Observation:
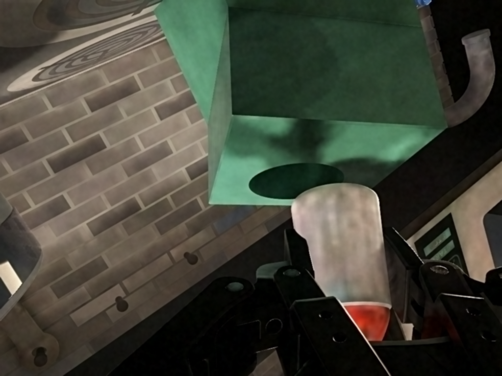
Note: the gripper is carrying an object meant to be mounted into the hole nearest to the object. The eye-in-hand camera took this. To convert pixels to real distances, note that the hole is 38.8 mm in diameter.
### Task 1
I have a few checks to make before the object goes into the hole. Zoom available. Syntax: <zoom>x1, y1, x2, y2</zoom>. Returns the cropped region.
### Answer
<zoom>180, 90, 460, 370</zoom>
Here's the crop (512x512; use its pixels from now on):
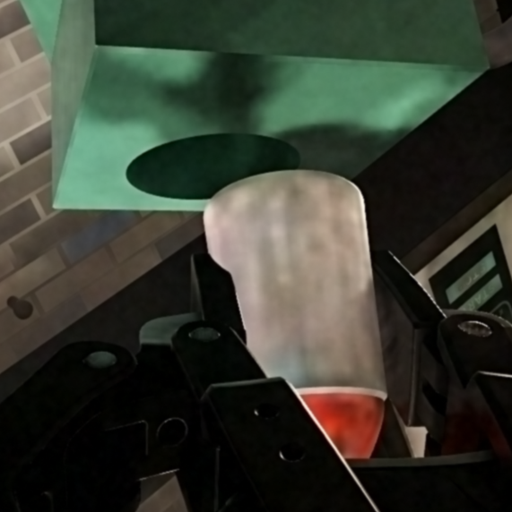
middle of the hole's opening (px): [212, 170]
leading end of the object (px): [280, 201]
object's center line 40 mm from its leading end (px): [303, 377]

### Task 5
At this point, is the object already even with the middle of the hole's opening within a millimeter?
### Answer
no
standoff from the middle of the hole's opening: 0.0059 m
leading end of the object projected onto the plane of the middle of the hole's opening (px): [277, 177]
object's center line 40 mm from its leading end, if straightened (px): [304, 380]

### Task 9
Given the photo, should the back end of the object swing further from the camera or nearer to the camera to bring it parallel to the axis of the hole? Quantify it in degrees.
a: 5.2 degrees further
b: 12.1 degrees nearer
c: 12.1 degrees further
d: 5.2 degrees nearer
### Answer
a

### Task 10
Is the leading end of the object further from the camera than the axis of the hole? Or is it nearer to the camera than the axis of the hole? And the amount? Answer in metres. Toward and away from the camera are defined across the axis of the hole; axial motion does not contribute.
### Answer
further, 0.0095 m

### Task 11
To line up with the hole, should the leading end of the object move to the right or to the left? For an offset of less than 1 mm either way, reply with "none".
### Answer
left

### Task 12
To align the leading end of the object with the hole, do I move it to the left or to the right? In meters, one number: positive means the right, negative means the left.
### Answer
-0.0144
